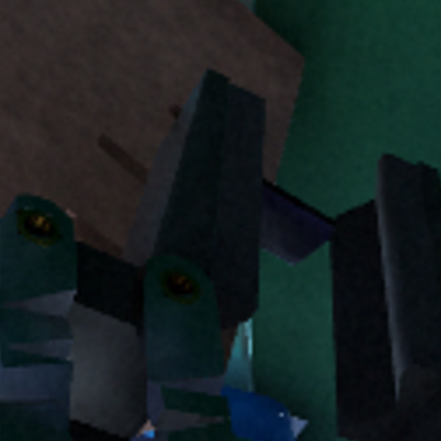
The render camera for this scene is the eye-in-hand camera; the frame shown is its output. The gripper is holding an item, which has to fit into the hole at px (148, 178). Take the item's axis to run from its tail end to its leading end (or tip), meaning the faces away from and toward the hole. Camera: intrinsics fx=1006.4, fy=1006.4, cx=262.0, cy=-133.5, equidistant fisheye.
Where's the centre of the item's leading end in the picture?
[239, 233]

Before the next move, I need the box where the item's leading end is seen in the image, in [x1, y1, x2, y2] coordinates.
[184, 195, 293, 266]

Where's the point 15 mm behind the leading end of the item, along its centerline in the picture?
[284, 196]

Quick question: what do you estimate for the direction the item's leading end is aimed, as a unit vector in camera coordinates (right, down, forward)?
[-0.59, 0.68, 0.43]

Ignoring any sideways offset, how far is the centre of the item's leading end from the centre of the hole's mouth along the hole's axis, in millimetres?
19.7 mm

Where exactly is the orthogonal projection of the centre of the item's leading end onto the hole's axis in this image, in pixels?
[205, 142]

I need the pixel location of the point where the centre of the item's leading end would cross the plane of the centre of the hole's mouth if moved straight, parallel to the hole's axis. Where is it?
[179, 265]

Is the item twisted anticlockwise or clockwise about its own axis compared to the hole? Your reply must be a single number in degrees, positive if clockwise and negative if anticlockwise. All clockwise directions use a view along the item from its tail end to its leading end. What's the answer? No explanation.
-1.2

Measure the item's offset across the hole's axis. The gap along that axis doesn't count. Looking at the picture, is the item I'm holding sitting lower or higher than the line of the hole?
lower

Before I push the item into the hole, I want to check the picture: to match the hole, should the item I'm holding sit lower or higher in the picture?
higher

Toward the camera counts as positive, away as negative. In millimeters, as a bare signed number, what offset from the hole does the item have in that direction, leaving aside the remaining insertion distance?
5.9

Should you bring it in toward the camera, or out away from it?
Out away from it

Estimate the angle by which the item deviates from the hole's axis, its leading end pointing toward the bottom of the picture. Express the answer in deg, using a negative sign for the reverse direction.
8.6
